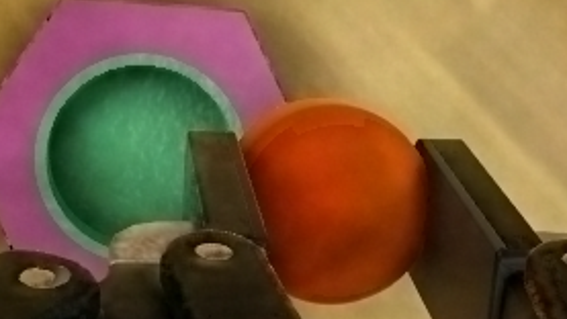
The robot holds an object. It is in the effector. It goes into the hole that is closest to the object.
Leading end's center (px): [316, 192]
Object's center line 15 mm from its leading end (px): [340, 212]
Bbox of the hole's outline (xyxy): [45, 65, 235, 252]
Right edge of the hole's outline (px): [235, 159]
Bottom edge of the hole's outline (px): [140, 253]
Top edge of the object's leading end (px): [317, 97]
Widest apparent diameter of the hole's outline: 190 px
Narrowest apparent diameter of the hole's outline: 187 px
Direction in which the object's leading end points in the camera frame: [-0.02, -0.07, 1.00]
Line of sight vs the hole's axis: 8.3°

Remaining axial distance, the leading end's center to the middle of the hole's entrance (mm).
Unclear when looking along the axis: about 17 to 39 mm. A side view would settle it.
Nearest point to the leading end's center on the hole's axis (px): [145, 191]
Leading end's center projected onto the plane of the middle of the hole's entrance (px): [282, 160]

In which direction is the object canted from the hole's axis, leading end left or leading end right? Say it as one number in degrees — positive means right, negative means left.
-2.7

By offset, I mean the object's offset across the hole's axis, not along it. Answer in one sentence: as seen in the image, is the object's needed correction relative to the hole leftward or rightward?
Its needed correction is leftward.

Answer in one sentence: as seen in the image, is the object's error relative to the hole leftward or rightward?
Its error is rightward.

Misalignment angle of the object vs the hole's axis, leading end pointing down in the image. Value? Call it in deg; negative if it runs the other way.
-0.7
